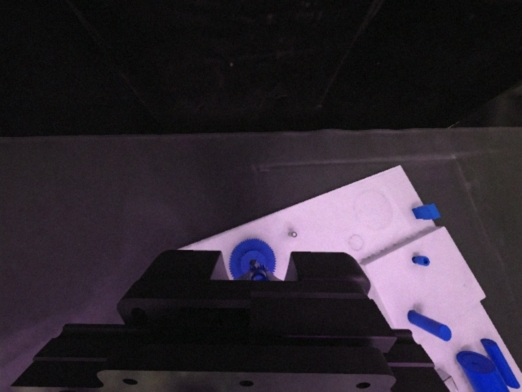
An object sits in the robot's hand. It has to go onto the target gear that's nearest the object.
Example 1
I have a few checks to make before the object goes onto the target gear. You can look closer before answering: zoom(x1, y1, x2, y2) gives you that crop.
zoom(190, 220, 290, 320)
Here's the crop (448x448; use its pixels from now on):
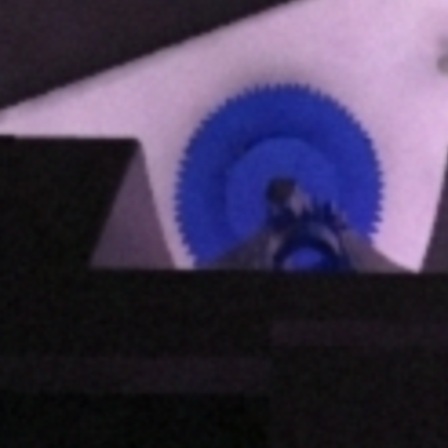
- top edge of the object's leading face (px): [305, 191]
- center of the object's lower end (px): [305, 242]
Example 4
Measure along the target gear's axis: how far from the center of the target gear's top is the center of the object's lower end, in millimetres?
Unclear when looking along the axis: about 29 to 52 mm. A look from the side would help.
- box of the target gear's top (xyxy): [222, 135, 341, 262]
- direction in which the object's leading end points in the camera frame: [-0.02, 0.14, 0.99]
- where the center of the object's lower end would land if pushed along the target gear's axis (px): [294, 212]
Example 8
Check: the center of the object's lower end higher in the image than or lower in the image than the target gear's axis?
lower
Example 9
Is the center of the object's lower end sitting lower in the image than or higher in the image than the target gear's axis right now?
lower
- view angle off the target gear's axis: 10 deg
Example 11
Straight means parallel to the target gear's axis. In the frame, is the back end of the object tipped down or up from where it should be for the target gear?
down
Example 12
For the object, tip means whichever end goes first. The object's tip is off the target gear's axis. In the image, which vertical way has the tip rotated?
Up
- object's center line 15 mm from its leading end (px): [306, 265]
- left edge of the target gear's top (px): [222, 198]
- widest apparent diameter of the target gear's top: 128 px
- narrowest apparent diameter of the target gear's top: 118 px
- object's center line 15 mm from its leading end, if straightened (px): [311, 258]
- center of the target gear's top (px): [282, 197]
